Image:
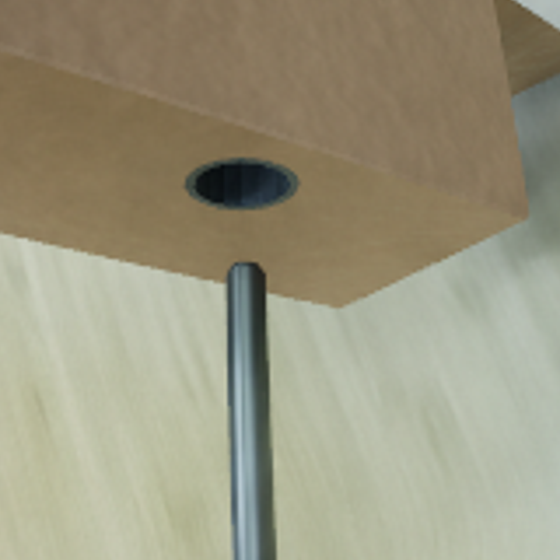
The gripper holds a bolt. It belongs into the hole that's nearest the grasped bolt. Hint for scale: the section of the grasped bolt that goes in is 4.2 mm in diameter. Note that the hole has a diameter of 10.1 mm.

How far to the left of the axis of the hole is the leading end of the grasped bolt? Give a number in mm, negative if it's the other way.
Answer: 0
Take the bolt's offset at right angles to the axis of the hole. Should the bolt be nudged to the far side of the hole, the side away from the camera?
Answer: No
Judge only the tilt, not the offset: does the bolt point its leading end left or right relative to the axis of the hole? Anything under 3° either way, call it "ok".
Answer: ok
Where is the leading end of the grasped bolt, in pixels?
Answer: (245, 267)
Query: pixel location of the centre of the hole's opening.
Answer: (242, 185)
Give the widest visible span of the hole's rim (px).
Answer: 95 px
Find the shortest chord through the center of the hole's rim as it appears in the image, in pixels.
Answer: 43 px
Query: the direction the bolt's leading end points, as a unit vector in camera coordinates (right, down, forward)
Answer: [-0.05, -0.90, 0.44]
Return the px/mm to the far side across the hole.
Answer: 4.3
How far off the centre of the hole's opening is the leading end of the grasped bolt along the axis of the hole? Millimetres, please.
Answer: 8 mm
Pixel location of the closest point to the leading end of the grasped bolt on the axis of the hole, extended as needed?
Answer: (242, 255)
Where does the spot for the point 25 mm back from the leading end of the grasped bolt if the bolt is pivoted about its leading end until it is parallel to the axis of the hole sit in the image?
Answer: (250, 504)
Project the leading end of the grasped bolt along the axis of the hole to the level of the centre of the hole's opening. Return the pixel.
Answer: (244, 198)
